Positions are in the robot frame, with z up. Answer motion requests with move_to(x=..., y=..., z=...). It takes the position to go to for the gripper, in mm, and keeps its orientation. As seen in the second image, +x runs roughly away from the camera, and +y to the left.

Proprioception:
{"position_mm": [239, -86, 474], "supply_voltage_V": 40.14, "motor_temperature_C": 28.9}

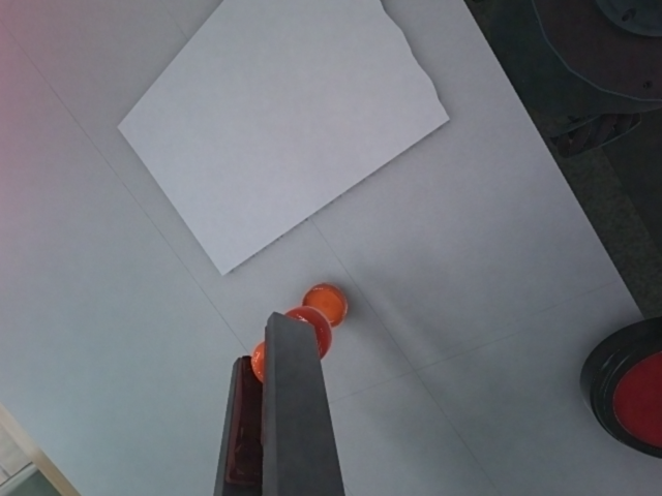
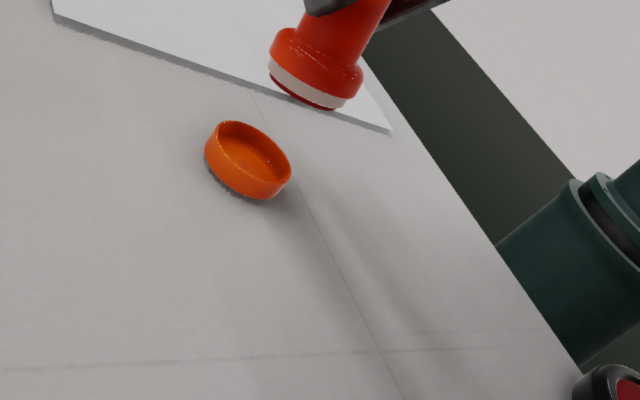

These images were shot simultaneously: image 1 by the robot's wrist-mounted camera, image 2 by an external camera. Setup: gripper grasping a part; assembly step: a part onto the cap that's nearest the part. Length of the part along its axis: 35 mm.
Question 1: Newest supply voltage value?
40.14 V

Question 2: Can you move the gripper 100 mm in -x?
move_to(x=139, y=-86, z=474)

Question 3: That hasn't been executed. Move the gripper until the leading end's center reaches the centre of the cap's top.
move_to(x=237, y=-85, z=451)
